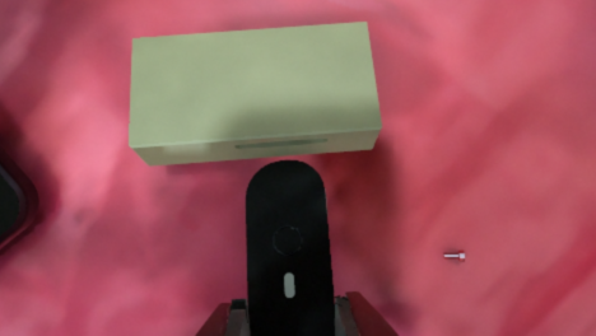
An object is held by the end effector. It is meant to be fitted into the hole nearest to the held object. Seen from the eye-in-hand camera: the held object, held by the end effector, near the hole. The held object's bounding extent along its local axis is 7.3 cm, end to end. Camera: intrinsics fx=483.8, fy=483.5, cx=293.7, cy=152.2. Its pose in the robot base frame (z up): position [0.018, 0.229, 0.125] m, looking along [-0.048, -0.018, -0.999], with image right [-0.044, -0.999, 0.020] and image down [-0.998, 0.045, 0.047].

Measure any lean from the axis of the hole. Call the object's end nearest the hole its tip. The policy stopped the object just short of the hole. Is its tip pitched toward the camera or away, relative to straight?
Its tip is pitched away from the camera.
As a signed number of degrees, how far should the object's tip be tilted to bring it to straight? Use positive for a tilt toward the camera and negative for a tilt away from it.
+2°
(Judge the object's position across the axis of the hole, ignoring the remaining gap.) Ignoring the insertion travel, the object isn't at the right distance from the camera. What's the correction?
Bring it closer to the camera.
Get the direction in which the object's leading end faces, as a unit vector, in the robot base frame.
[0.92, 0.01, -0.40]
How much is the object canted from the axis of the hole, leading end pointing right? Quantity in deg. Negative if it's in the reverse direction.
1
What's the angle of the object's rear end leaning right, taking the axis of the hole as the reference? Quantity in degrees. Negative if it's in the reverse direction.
-1
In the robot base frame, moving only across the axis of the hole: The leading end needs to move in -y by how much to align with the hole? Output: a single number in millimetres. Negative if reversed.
-0.2
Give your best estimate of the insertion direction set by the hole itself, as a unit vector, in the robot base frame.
[0.93, 0.03, -0.37]
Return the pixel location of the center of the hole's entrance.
[281, 143]
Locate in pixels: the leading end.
[283, 161]
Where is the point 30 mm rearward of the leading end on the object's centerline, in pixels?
[290, 302]
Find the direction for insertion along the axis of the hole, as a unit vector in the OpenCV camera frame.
[-0.08, -0.94, 0.32]
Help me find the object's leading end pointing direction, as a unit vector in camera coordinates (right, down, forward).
[-0.06, -0.93, 0.35]
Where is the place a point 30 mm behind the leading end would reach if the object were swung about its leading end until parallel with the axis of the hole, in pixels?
[293, 302]
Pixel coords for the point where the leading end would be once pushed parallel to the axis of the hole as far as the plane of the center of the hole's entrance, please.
[283, 156]
